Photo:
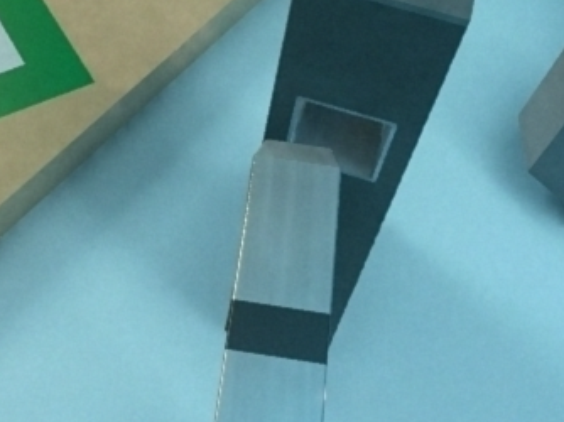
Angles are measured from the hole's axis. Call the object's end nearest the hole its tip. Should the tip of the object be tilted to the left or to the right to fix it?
The tip should be tilted to the right.
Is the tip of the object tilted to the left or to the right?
The tip is tilted to the left.
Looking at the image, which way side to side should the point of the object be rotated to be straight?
Right
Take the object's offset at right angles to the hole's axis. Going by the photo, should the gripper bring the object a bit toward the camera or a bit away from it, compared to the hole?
A bit away from the camera, 4.9 mm.
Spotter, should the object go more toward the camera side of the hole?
No
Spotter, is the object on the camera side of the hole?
Yes
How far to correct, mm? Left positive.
-4.8 mm
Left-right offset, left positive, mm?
4.8 mm
